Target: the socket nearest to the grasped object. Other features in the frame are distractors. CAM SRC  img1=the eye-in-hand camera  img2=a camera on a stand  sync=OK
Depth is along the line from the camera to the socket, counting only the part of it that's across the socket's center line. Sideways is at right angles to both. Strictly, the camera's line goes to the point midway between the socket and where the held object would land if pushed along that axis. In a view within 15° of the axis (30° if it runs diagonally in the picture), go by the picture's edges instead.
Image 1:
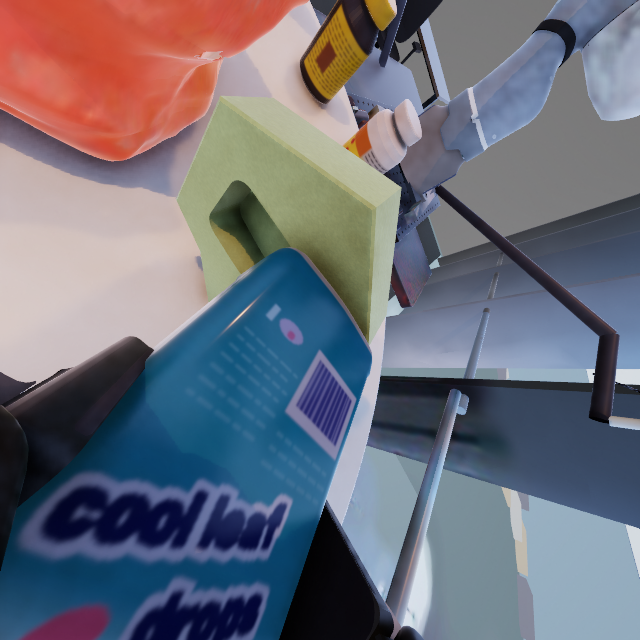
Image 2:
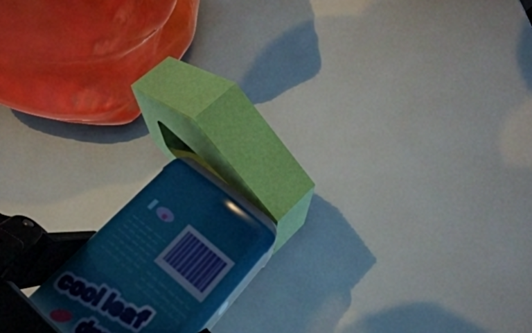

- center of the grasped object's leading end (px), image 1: (315, 311)
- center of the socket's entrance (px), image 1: (267, 271)
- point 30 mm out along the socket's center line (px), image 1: (213, 309)
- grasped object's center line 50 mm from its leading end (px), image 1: (239, 425)
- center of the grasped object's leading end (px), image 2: (231, 199)
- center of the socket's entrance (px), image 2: (204, 174)
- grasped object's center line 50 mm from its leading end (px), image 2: (152, 284)
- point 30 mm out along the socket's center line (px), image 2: (158, 215)
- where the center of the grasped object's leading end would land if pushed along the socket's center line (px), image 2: (236, 194)
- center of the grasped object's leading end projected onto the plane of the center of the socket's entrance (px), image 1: (320, 306)

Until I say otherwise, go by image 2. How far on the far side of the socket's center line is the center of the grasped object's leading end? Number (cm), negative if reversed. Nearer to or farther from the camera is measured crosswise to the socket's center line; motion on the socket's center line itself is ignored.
-2.32

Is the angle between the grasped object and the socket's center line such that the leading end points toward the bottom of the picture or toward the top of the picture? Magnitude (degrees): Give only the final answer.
up, 4°

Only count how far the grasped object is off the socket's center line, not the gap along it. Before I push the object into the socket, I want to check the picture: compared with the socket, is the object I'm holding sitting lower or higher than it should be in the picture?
lower

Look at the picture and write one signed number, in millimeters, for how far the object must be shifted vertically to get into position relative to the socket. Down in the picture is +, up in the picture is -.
-17.1 mm

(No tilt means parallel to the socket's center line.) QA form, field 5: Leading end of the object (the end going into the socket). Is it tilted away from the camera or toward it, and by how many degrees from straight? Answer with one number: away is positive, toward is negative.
6°

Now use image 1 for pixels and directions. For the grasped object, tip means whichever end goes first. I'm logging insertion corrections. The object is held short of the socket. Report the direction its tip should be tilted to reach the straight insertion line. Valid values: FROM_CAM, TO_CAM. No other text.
TO_CAM

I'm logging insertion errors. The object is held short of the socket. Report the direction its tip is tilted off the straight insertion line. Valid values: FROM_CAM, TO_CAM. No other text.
FROM_CAM

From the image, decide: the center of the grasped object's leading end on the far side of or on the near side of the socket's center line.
near side

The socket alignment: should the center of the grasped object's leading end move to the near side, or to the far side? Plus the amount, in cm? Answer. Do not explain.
far side, 1.13 cm

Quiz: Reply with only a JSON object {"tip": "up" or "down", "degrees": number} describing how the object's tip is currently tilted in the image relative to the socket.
{"tip": "up", "degrees": 6}
